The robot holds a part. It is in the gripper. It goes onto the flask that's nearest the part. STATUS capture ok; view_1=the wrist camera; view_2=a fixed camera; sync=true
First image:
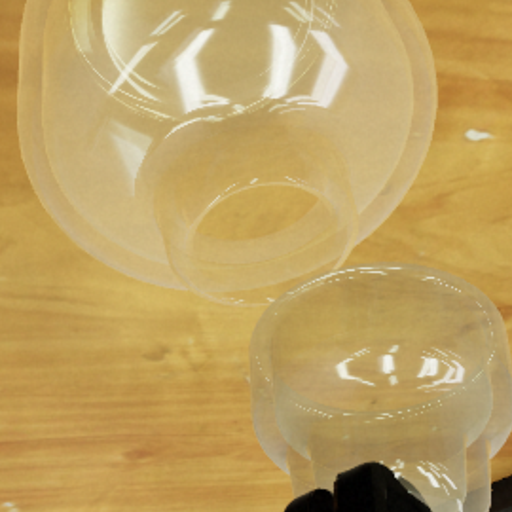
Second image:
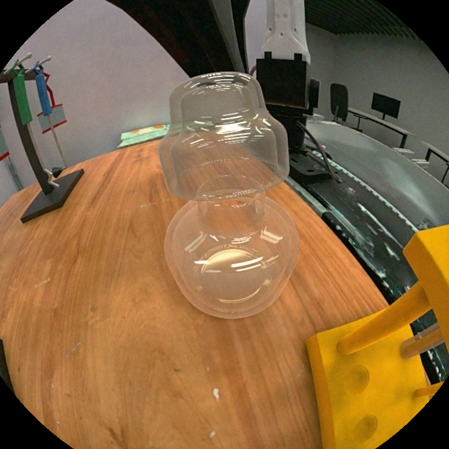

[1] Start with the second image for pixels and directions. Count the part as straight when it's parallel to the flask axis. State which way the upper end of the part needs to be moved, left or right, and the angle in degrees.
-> Right, 6 degrees
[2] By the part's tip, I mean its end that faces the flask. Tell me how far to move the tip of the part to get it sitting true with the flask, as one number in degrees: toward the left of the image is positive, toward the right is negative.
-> 6°
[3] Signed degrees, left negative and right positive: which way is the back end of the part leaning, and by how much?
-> -6°
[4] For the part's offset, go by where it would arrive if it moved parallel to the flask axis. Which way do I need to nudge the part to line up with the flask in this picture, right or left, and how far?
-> Right, 1.2 mm
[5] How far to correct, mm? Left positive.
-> -1.2 mm
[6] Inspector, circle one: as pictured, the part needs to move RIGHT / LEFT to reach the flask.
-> Right
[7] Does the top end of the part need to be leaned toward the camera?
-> Yes
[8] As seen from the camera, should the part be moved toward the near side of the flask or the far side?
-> far
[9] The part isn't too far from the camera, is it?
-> No, it isn't.
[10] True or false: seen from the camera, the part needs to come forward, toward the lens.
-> False
